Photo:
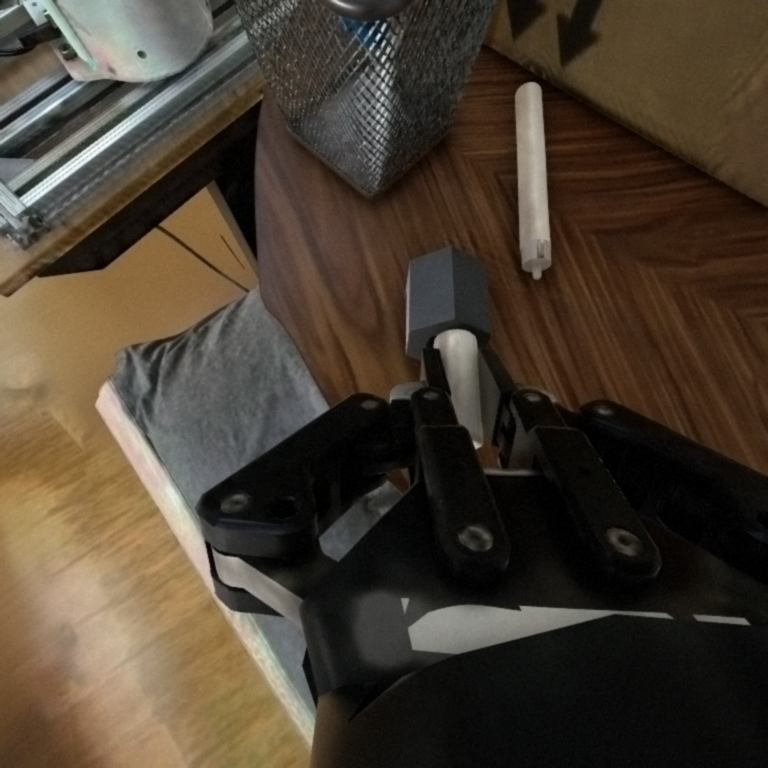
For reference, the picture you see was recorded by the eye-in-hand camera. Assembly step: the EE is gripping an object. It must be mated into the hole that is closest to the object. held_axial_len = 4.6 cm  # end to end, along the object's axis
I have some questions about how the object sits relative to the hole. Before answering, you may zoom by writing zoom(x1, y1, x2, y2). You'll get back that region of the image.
zoom(360, 290, 560, 490)
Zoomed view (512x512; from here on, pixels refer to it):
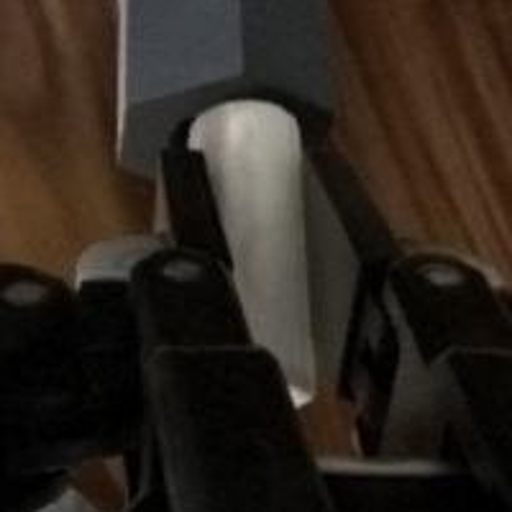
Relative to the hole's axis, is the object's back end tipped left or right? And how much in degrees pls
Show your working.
Leading end at [241, 124]
30 mm back along its center line: [249, 297]
If it were straight, that would be at [248, 292]
The difference has a component of 0.7 px right
At about 6.73 px/mm, that's 0.7 / 6.73 = 0.1 mm
Its back end leans asin(0.1 / 30) = 0° that way
=> 0°
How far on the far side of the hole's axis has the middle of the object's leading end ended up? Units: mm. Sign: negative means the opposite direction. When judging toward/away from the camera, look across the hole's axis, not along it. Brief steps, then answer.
Leading end at [241, 124], hole at [222, 142]
Gap along the axis ≈ 2.2 mm
Pushed straight in, it lands at [240, 113]
Its miss has a component of 28.2 px to the near side
Scale that way ≈ 3.27 px/mm
Offset = 28.2 / 3.27 = 8.6 mm
=> -8.6
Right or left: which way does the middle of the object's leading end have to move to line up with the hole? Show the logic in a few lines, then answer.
Leading end at [241, 124], hole at [222, 142]
Gap along the axis ≈ 2.2 mm
Pushed straight in, it lands at [240, 113]
Its miss has a component of 19.1 px right
Scale that way ≈ 6.06 px/mm
Offset = 19.1 / 6.06 = 3.2 mm
=> Left
